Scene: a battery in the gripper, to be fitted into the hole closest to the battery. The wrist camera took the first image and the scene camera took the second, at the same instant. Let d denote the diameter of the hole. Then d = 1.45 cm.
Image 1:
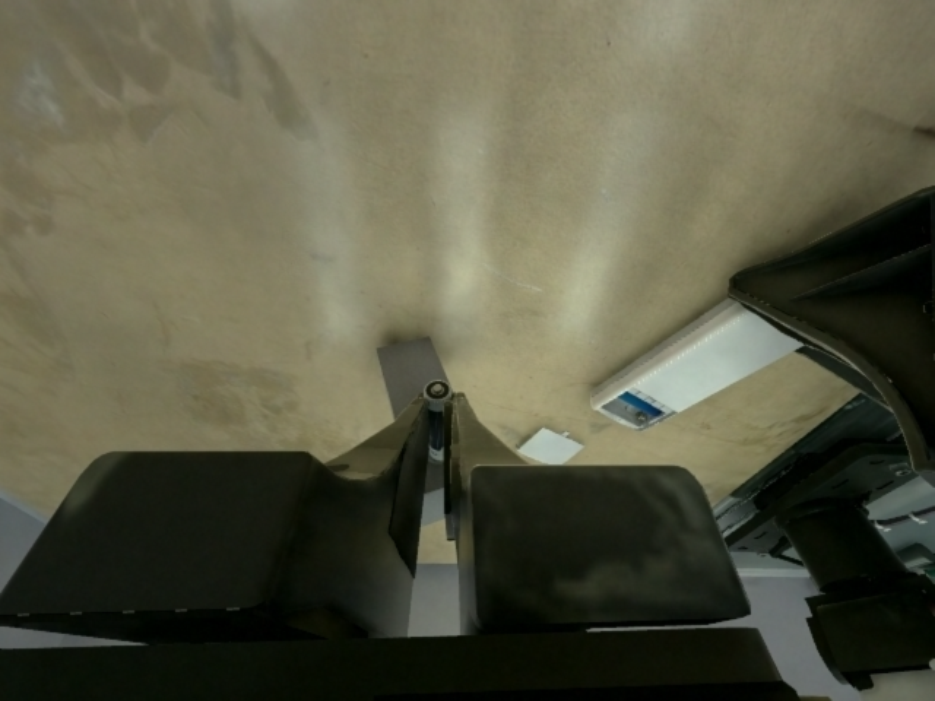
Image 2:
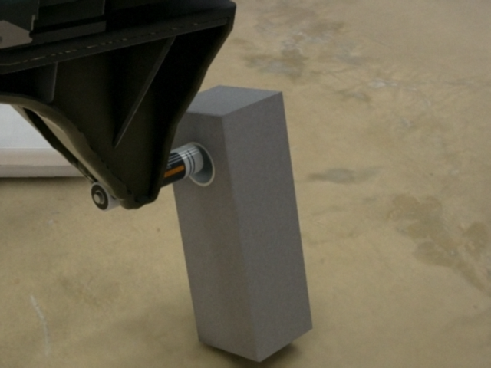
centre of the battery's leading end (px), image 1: (441, 451)
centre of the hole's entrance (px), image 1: (439, 447)
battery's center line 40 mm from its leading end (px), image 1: (437, 393)
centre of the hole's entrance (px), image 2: (198, 164)
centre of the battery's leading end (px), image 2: (193, 157)
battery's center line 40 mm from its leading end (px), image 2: (105, 194)
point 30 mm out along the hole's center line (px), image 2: (133, 192)
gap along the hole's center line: 1.4 mm
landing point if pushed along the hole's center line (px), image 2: (196, 156)
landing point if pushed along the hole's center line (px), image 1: (441, 452)

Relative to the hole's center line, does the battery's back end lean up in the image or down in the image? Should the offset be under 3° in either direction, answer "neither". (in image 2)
neither
